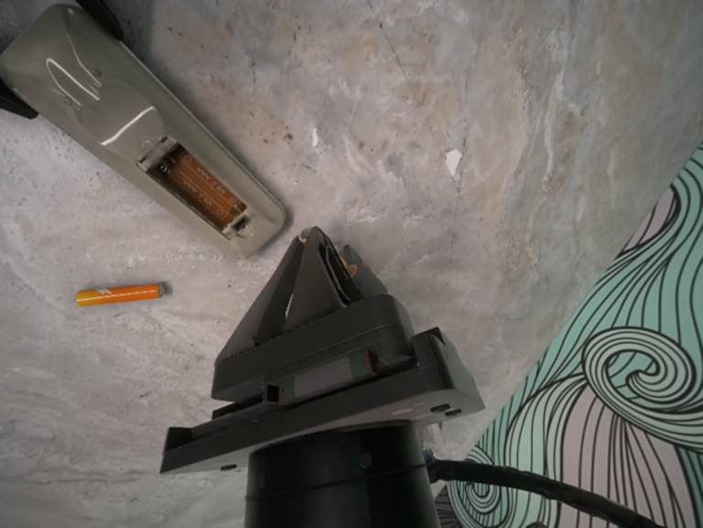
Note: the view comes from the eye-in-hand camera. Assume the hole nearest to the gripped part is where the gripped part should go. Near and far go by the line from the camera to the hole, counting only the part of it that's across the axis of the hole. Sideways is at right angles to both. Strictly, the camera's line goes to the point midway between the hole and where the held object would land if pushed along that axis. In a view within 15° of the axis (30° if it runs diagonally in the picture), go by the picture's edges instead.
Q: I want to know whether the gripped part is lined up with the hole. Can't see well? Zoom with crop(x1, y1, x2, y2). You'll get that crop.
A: crop(290, 240, 390, 340)
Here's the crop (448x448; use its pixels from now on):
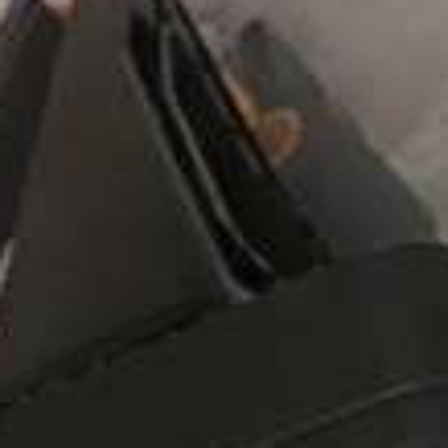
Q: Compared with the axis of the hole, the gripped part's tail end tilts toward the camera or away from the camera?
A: toward
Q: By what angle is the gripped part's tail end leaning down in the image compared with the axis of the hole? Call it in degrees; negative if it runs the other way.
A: 0
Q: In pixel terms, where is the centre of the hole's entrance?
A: [265, 142]
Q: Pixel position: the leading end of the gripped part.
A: [228, 125]
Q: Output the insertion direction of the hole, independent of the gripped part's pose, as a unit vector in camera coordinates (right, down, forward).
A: [0.59, 0.61, 0.54]
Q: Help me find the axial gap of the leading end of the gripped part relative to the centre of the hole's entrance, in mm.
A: 7.0 mm
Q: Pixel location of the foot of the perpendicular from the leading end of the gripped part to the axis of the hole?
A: [238, 115]
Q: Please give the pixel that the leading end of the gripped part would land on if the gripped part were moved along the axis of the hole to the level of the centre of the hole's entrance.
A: [255, 151]
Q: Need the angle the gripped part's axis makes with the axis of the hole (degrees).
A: 18°
